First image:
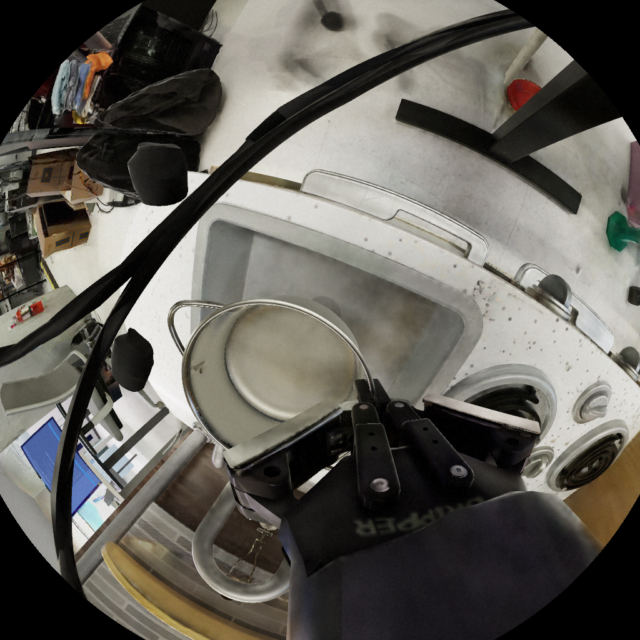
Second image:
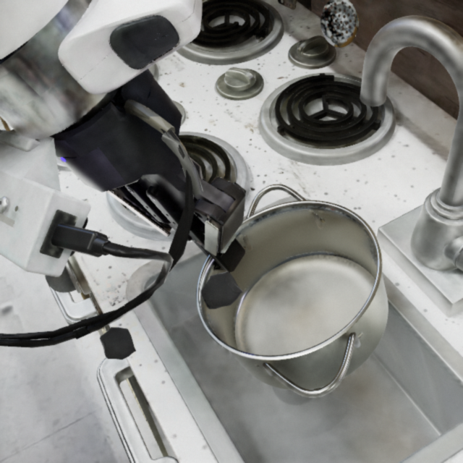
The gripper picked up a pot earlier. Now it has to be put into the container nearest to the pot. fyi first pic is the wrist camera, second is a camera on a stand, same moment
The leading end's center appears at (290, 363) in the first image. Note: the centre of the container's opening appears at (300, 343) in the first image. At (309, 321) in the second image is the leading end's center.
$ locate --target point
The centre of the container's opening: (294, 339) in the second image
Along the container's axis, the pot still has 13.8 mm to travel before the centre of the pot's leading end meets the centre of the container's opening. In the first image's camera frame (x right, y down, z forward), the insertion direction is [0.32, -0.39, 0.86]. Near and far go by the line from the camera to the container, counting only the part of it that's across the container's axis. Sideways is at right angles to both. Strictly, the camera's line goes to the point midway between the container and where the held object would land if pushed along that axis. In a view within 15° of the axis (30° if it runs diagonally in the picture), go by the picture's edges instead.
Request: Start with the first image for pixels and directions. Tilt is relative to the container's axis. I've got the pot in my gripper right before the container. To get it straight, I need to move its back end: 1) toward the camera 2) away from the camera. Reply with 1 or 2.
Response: 2
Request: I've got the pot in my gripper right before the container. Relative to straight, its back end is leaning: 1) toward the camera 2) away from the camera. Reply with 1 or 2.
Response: 1
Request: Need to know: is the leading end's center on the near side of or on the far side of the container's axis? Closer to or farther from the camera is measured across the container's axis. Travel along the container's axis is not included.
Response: Far side
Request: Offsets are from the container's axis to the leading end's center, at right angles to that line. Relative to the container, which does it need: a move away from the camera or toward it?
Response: toward
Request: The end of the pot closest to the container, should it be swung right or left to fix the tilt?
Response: It should be swung right.
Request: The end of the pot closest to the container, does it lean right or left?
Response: It leans left.
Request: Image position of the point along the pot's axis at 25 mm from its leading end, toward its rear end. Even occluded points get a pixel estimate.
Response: (283, 376)
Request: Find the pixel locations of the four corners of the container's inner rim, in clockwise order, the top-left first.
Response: (209, 216), (470, 320), (380, 446), (198, 354)
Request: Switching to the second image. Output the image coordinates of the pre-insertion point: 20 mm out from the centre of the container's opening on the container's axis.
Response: (294, 324)
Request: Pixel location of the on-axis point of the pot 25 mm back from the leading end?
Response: (299, 302)
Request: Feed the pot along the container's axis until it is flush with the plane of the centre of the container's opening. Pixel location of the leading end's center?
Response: (309, 331)
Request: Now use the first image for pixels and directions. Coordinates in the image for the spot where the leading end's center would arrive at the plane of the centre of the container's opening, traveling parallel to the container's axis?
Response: (296, 355)
